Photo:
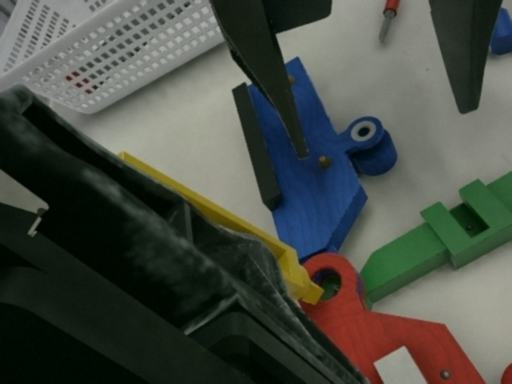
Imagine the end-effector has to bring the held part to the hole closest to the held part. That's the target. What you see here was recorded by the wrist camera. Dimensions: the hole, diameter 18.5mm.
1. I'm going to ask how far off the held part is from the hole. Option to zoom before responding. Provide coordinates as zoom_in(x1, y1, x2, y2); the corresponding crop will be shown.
zoom_in(270, 250, 370, 350)
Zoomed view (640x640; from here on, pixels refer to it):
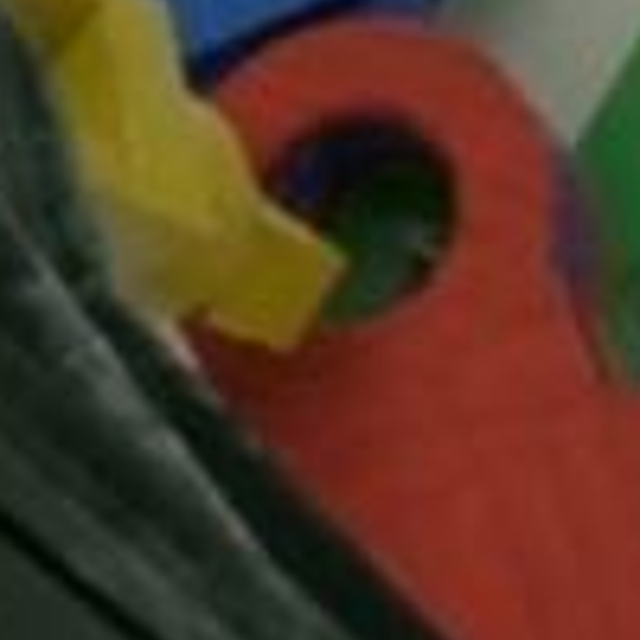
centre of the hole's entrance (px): (347, 212)
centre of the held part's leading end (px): (266, 262)
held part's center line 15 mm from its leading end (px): (174, 221)
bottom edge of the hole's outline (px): (357, 321)
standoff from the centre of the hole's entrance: 0.0103 m
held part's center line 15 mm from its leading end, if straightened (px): (192, 197)
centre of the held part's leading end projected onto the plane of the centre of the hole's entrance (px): (313, 304)
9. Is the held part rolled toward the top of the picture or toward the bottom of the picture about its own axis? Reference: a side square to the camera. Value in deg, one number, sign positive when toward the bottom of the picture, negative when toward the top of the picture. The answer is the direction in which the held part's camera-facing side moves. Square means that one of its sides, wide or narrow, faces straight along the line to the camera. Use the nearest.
12
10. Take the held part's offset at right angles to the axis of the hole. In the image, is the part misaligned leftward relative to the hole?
Yes
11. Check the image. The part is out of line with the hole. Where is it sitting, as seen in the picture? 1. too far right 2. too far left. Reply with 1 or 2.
2
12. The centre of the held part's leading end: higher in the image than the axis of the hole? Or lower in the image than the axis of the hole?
lower
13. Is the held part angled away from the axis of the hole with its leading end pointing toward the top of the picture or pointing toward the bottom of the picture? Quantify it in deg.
6 degrees up
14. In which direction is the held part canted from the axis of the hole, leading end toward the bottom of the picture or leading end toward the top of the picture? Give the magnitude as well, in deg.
6 degrees up
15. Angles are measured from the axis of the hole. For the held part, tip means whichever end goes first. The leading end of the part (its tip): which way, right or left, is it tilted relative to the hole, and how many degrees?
Right, 6°
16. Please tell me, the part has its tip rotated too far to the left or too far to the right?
Too far to the right.
